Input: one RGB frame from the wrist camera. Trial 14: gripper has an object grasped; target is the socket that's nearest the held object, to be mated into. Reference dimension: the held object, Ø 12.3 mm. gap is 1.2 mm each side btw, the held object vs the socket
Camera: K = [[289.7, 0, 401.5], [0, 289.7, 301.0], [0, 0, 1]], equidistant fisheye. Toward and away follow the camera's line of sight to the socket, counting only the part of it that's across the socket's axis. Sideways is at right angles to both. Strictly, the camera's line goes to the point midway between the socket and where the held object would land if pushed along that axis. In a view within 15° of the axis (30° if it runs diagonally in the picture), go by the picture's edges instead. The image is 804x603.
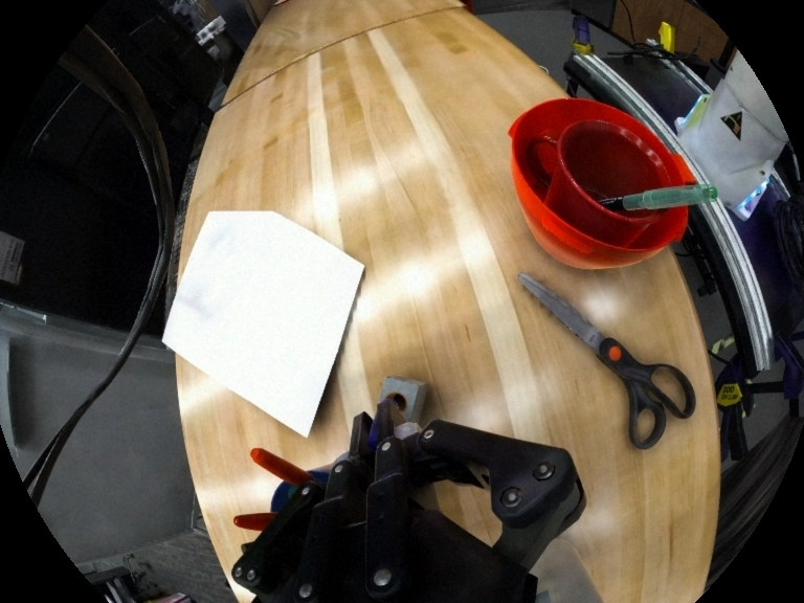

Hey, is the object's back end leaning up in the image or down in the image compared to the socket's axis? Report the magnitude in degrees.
Hard to tell from this view: somewhere between 16° up and 29° down. A closer look or another angle would help.
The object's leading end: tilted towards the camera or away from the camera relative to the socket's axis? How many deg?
Can't tell exactly from this view: somewhere between 14° towards and 31° away. A closer look or another angle would help.
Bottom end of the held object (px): [388, 407]
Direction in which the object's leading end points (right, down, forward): [0.06, -0.08, 0.99]
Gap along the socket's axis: 1.58 cm
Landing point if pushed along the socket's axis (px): [395, 404]
